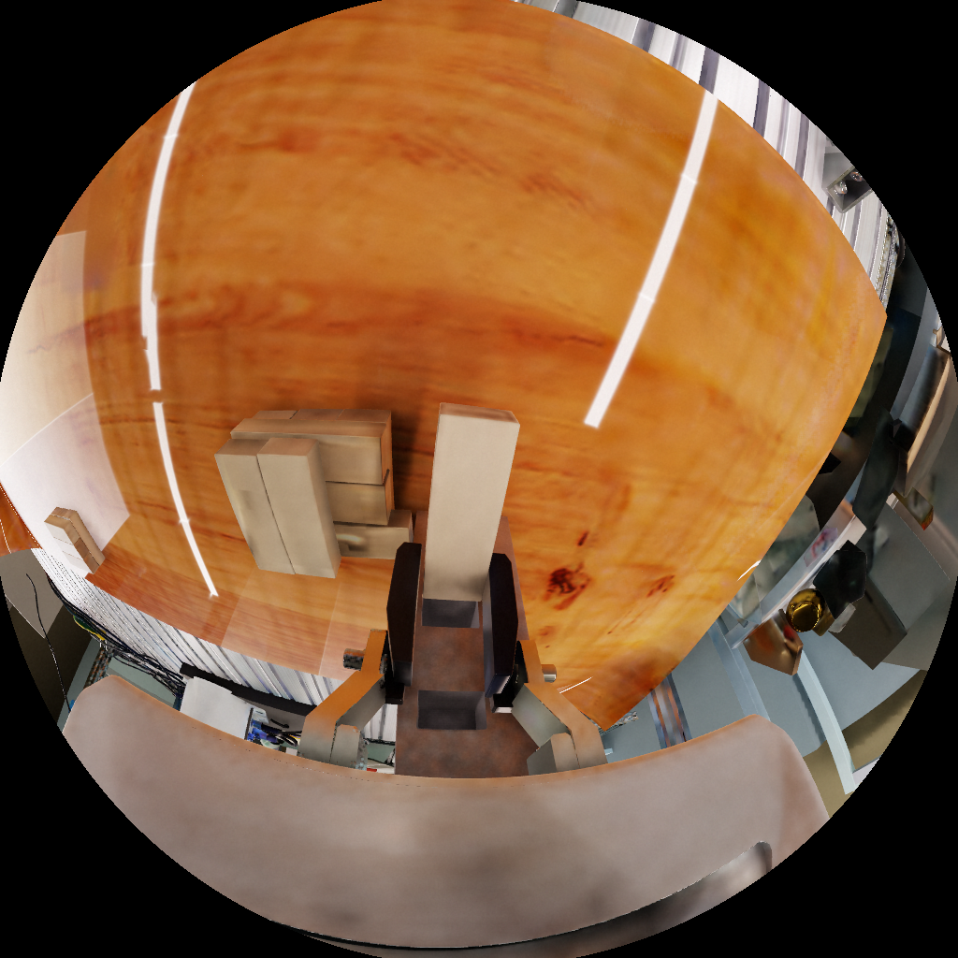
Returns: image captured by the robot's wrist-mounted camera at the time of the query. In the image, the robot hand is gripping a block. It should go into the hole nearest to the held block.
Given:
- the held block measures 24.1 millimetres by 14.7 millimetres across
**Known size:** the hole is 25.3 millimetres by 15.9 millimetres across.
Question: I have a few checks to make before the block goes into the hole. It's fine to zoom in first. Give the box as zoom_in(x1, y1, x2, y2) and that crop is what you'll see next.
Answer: zoom_in(280, 370, 620, 710)
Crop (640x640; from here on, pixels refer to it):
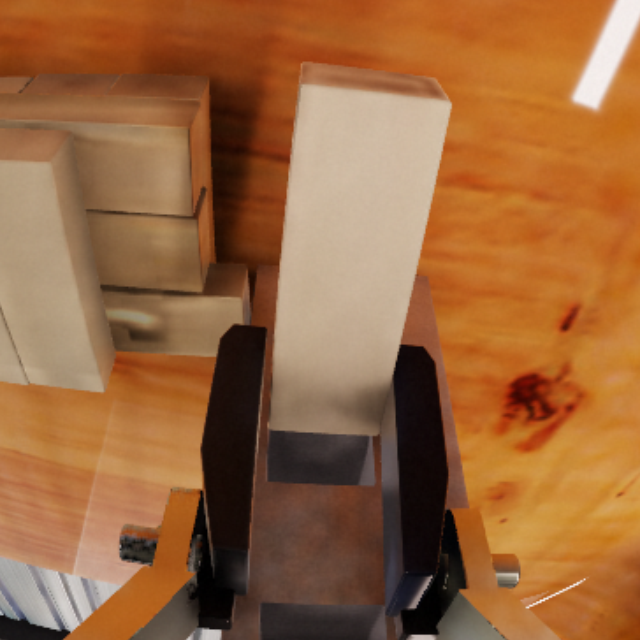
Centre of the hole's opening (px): (320, 455)
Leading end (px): (322, 410)
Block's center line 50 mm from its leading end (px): (352, 213)
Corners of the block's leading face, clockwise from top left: (270, 384), (373, 391), (379, 437), (267, 431)
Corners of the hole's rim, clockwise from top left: (268, 425), (371, 430), (375, 486), (264, 481)
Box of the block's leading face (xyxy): [267, 384, 379, 437]
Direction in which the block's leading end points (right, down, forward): [-0.15, 0.88, 0.44]
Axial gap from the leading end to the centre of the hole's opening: 1.36 cm
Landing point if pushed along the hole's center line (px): (318, 443)
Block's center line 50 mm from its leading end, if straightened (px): (346, 233)
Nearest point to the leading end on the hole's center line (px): (324, 423)
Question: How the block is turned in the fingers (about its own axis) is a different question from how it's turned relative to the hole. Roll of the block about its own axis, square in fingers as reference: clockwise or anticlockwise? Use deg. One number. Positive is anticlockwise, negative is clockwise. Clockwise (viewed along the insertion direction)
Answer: 0.7
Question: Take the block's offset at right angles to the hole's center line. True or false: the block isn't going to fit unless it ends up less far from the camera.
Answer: True
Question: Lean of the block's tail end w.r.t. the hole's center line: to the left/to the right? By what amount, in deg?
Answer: Right, 0.6°
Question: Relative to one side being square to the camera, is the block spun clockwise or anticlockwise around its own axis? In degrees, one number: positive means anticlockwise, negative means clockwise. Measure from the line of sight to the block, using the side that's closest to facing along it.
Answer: 7.4
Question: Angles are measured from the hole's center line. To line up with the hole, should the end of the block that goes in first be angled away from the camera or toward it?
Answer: away
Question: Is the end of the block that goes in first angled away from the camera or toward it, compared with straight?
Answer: toward
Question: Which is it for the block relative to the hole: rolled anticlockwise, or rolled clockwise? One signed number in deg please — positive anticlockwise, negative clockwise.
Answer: 0.6
